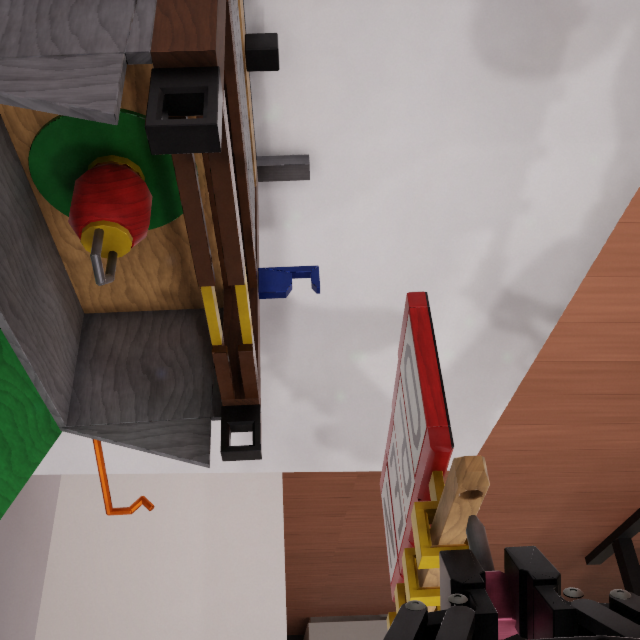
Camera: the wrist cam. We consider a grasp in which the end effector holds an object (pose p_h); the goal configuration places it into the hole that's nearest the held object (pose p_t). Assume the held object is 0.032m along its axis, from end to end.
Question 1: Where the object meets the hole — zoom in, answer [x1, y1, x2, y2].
[440, 460, 620, 640]
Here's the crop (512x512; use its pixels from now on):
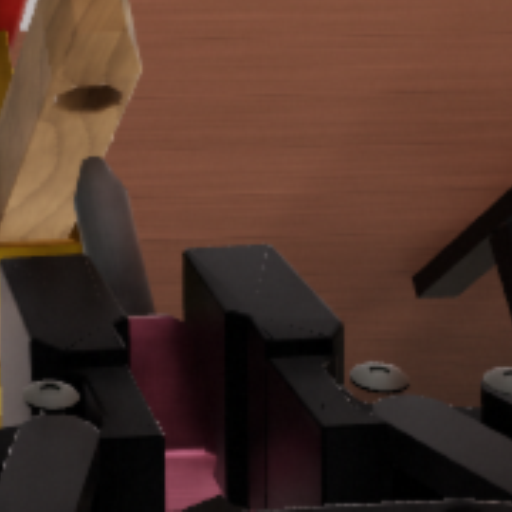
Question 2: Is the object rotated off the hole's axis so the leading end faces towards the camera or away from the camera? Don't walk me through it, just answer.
away
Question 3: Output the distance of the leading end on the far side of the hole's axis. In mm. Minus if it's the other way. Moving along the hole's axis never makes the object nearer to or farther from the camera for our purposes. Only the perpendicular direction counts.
-1
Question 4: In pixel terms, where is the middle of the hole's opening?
[87, 99]
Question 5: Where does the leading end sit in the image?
[91, 159]
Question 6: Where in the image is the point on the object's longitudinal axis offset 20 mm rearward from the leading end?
[135, 354]
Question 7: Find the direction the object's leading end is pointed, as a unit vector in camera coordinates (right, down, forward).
[-0.06, -0.71, 0.70]
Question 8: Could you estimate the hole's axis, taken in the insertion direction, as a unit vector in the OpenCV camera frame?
[-0.06, -0.81, 0.59]
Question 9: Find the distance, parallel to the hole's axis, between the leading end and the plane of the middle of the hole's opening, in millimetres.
7 mm
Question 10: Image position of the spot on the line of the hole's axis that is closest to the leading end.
[99, 162]
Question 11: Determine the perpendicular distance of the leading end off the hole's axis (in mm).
1 mm
